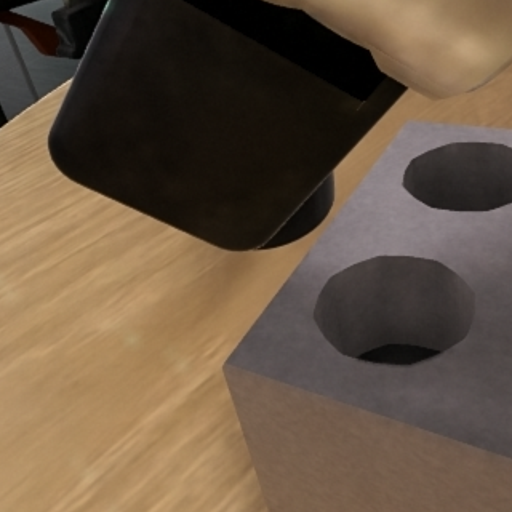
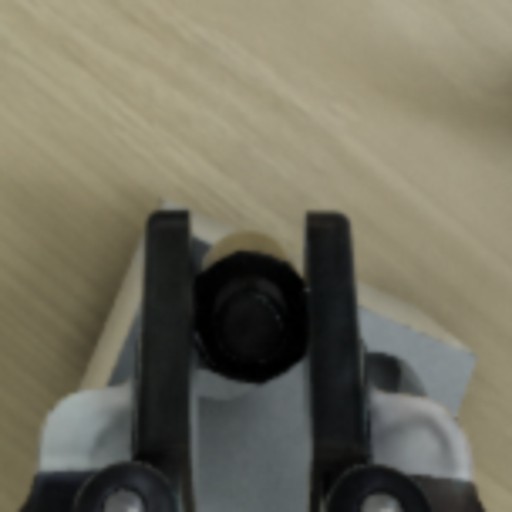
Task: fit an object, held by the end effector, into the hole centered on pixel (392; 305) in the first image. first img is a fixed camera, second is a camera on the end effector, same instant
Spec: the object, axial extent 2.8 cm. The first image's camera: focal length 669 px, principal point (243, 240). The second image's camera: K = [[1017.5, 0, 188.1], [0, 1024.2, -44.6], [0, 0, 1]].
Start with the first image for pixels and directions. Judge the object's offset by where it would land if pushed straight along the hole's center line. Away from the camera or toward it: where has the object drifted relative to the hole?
Away from it
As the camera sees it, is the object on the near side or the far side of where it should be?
the far side
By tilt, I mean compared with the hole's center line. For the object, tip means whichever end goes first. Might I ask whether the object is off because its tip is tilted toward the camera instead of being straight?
No
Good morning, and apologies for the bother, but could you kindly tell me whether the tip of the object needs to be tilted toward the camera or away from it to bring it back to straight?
Toward
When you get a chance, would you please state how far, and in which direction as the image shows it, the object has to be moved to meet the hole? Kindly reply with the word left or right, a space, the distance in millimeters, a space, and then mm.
right 12.9 mm
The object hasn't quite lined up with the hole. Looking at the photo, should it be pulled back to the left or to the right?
It should be pulled back to the right.
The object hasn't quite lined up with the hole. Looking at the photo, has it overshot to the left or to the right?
It has overshot to the left.
